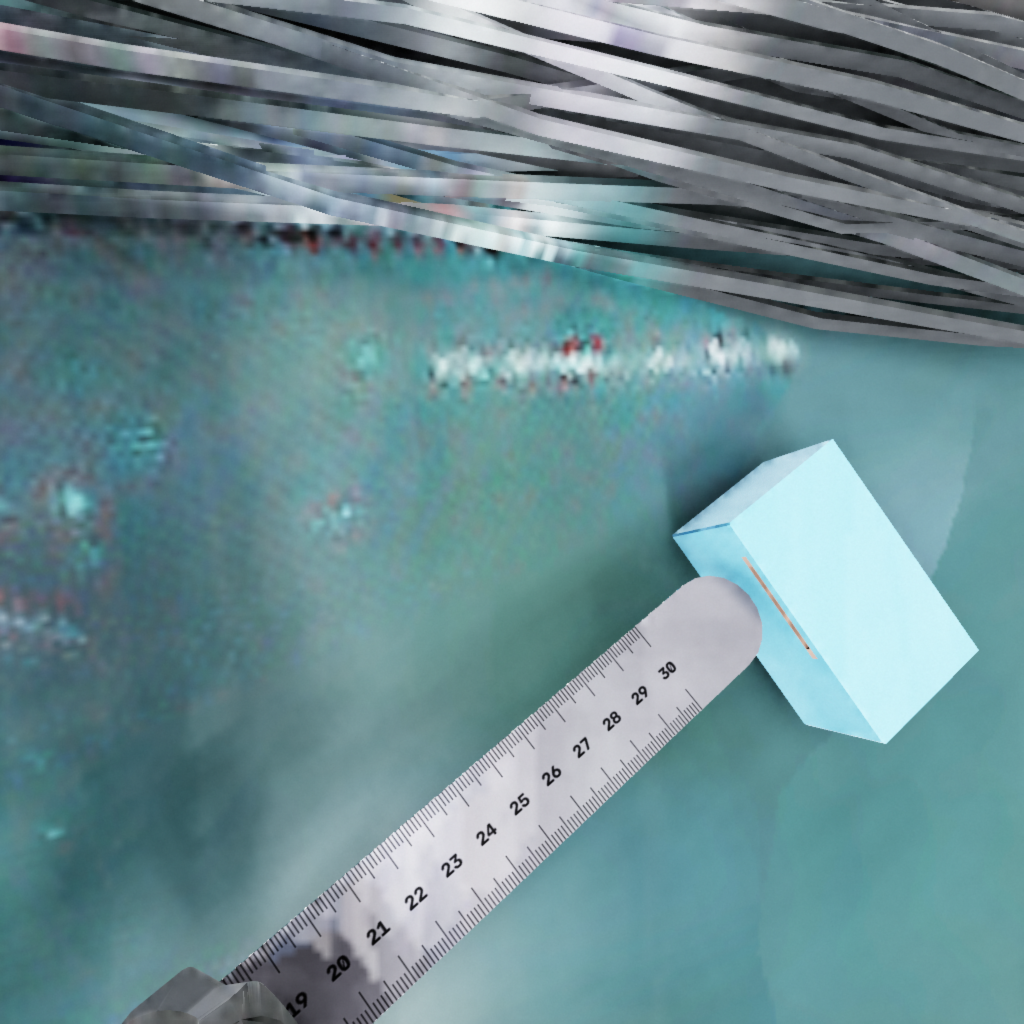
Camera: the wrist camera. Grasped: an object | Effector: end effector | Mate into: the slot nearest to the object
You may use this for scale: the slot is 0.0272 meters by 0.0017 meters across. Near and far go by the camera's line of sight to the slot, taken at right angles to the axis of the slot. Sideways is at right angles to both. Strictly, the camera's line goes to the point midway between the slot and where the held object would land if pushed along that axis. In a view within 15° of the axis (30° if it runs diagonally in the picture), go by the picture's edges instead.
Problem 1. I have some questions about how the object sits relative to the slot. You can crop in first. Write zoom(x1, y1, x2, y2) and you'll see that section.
zoom(510, 460, 890, 840)
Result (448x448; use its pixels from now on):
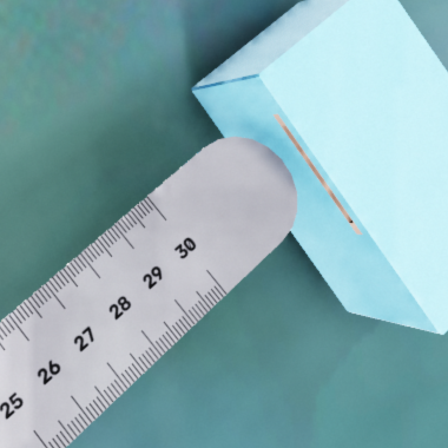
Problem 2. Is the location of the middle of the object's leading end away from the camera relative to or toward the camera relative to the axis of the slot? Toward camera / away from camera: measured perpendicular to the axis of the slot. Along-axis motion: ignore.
away
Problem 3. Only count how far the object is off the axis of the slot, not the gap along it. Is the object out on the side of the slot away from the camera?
Yes
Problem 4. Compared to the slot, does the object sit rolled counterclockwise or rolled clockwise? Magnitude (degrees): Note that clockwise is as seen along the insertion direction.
counterclockwise, 11 degrees
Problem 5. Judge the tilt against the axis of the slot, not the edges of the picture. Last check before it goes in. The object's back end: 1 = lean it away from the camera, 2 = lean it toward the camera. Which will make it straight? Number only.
1
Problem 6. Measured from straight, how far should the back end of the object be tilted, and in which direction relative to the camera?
5°, away from the camera
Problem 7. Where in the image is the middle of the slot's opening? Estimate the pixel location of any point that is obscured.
x=317, y=174
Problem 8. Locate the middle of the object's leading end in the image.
x=280, y=159
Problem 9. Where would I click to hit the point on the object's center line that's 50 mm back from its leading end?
x=126, y=298
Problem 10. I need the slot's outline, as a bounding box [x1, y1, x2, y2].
[281, 125, 354, 223]
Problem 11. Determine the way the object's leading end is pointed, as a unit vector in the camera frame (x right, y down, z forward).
[0.76, -0.55, 0.35]
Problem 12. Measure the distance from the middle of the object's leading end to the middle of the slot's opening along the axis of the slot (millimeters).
3 mm
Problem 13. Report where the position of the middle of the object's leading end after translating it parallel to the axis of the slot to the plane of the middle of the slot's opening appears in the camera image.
x=290, y=151
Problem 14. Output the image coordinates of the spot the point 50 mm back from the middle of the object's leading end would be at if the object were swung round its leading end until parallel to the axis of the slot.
x=119, y=298
